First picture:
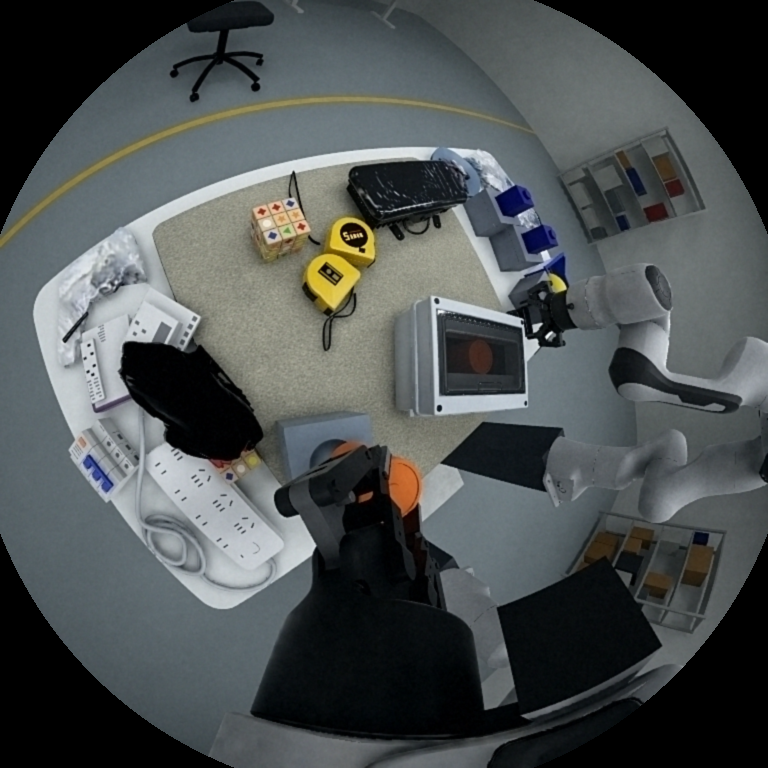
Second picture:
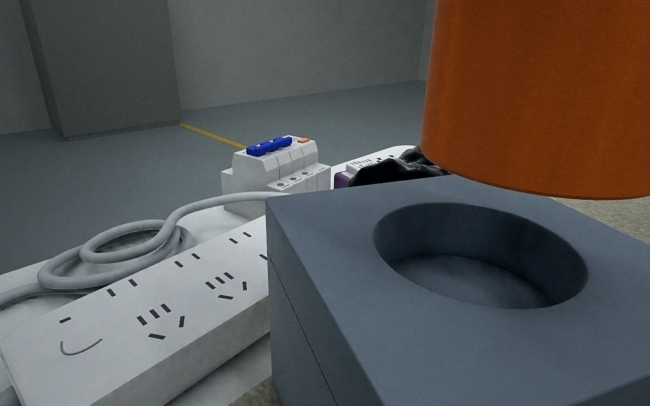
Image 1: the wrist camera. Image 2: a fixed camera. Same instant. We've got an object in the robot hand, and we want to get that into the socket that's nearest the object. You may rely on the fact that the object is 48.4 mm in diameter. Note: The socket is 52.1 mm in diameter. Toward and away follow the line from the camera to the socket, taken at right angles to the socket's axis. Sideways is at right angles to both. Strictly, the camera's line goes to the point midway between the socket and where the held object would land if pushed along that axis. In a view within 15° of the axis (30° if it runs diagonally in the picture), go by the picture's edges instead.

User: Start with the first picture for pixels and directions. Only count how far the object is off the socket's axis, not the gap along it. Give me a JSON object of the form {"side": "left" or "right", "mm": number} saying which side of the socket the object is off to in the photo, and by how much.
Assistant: {"side": "right", "mm": 9.3}
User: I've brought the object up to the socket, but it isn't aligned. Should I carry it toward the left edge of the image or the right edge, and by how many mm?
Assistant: The left edge, 9.3 mm
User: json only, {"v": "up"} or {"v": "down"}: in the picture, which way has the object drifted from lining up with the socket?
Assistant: {"v": "up"}
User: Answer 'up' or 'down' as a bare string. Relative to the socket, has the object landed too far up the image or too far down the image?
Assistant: up
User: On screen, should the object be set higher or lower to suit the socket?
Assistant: lower
